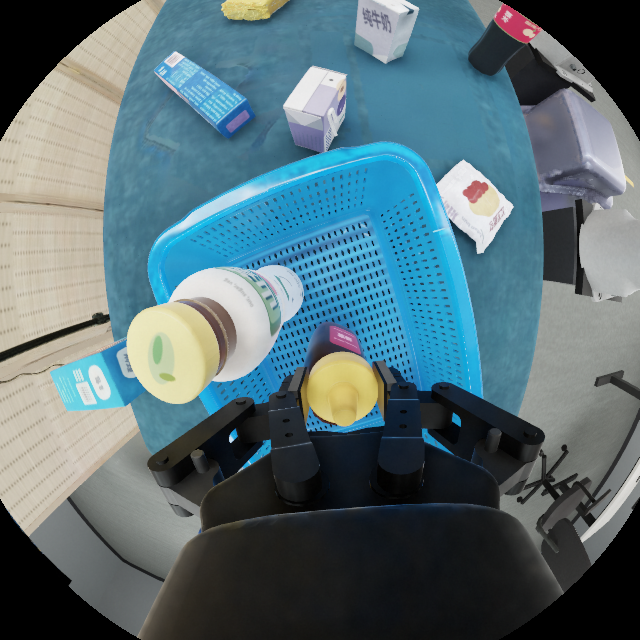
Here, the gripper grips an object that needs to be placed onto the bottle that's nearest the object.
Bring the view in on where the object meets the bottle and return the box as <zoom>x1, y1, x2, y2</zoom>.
<zoom>230, 270, 430, 470</zoom>
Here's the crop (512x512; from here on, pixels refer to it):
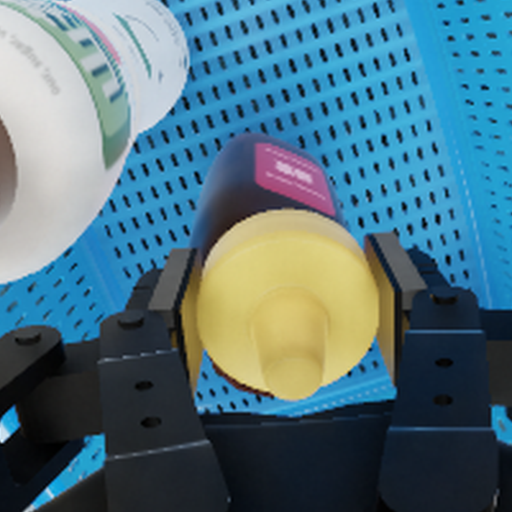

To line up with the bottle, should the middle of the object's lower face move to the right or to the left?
left

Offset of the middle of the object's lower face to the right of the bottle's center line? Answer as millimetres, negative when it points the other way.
+4.3

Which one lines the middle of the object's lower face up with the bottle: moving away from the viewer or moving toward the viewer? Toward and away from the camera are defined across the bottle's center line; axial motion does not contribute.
away

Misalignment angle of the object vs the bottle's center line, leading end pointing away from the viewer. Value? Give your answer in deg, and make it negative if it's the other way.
+1

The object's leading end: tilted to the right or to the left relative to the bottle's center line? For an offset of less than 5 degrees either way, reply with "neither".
neither

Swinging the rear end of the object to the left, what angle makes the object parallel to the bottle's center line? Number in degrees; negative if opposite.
0

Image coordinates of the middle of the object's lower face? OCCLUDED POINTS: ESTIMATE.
(286,288)

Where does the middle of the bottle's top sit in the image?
(272,344)

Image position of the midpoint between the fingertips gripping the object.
(285,286)

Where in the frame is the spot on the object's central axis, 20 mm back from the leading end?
(289,328)

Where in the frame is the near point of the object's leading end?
(281,208)

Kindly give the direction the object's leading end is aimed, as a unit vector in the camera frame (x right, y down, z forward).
[0.04, -0.20, 0.98]

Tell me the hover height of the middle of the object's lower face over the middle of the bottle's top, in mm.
7.3

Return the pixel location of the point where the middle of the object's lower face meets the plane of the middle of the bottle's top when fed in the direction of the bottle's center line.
(285,275)

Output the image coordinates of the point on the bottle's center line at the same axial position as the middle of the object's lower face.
(272,359)
